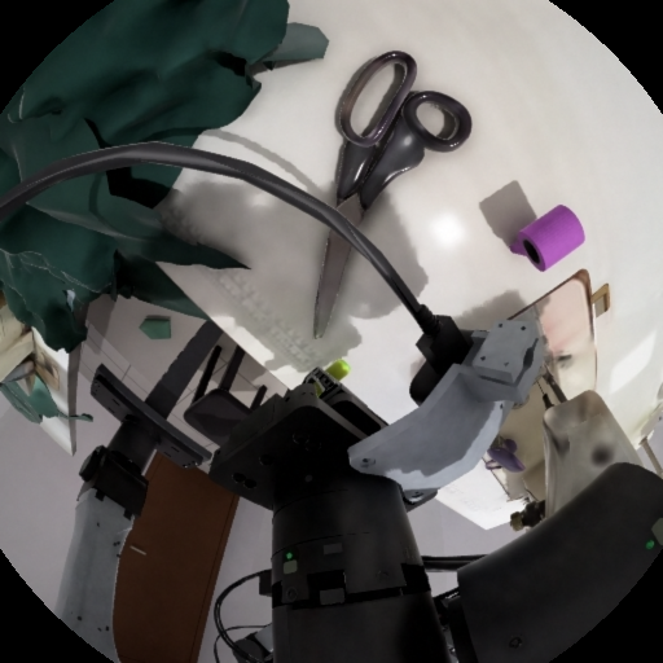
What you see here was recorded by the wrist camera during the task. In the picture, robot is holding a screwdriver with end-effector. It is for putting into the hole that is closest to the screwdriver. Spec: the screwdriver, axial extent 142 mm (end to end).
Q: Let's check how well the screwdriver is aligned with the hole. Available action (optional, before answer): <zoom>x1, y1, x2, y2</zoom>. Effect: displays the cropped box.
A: <zoom>220, 80, 580, 440</zoom>
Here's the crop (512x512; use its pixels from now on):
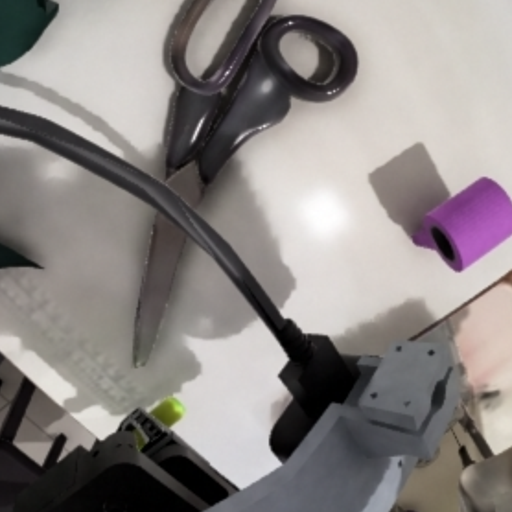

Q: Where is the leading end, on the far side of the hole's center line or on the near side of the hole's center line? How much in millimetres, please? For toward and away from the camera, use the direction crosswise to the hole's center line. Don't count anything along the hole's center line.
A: Can't tell exactly from this view: probably between 2.0 mm to the far side and 13.0 mm to the far side. A closer look or another angle would help.

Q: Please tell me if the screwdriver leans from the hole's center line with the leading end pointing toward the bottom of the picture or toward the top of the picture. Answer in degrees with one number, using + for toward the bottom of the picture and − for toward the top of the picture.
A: -9

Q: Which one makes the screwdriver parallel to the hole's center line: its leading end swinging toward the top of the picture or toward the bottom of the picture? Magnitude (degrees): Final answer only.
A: down, 9 degrees

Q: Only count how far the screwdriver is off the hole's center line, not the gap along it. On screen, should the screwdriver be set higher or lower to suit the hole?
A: lower

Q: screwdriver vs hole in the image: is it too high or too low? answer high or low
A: high

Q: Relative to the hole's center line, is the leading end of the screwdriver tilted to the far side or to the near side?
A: far side
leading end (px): (181, 402)
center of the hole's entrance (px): (443, 244)
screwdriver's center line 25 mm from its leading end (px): (143, 432)
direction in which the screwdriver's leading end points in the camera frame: [0.73, -0.64, -0.22]

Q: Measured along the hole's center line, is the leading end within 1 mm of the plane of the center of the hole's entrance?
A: no
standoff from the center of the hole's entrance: 141.4 mm
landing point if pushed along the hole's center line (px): (437, 241)
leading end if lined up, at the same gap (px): (179, 408)
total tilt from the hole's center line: 14 degrees
